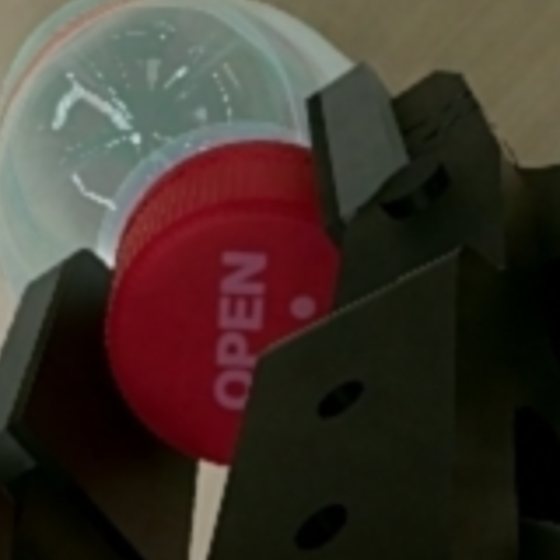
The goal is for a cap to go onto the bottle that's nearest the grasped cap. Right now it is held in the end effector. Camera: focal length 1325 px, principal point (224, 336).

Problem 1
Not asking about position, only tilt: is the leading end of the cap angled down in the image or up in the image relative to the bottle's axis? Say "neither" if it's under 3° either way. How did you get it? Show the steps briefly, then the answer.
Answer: Leading end at (259, 277)
10 mm back along its center line: (259, 322)
If it were straight, that would be at (276, 300)
The difference has a component of 22.4 px down in the image
At about 10.4 px/mm, that's 22.4 / 10.4 = 2.2 mm
Its tail end leans asin(2.2 / 10) = 13° that way, so its leading end points up in the image
Final answer: Up

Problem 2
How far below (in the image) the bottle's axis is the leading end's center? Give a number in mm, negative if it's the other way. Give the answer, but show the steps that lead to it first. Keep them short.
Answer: Leading end at (259, 277), bottle at (244, 271)
Gap along the axis ≈ 10.1 mm
Pushed straight on, it lands at (244, 256)
Its miss has a component of 14.9 px up in the image
Scale that way ≈ 9.09 px/mm
Offset = 14.9 / 9.09 = 1.6 mm
Final answer: -1.6

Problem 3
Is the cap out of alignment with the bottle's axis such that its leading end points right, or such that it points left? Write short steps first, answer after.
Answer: Leading end at (259, 277)
10 mm back along its center line: (259, 322)
If it were straight, that would be at (276, 300)
The difference has a component of 16.3 px left
At about 10.58 px/mm, that's 16.3 / 10.58 = 1.5 mm
Its tail end leans asin(1.5 / 10) = 9° that way, so its leading end points right
Final answer: Right

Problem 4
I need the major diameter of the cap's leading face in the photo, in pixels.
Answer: 288 px

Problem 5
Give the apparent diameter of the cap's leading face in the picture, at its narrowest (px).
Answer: 261 px

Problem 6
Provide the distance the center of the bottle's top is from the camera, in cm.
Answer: 14.3 cm

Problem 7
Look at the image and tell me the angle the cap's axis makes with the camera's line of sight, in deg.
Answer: 25°
